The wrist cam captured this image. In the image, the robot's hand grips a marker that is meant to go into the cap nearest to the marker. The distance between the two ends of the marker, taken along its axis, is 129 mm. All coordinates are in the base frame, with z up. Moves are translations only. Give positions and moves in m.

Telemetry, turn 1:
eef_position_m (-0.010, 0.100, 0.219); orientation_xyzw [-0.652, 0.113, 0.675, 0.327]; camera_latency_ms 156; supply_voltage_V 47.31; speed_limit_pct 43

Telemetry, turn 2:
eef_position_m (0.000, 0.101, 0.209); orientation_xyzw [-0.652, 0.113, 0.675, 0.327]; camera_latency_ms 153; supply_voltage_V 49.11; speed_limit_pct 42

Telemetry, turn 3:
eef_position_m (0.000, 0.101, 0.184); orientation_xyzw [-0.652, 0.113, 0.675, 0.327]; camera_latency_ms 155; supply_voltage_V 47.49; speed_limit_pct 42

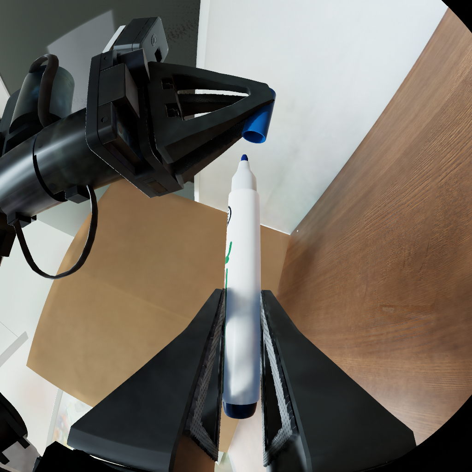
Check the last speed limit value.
42%
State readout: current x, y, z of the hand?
(0.000, 0.101, 0.184)
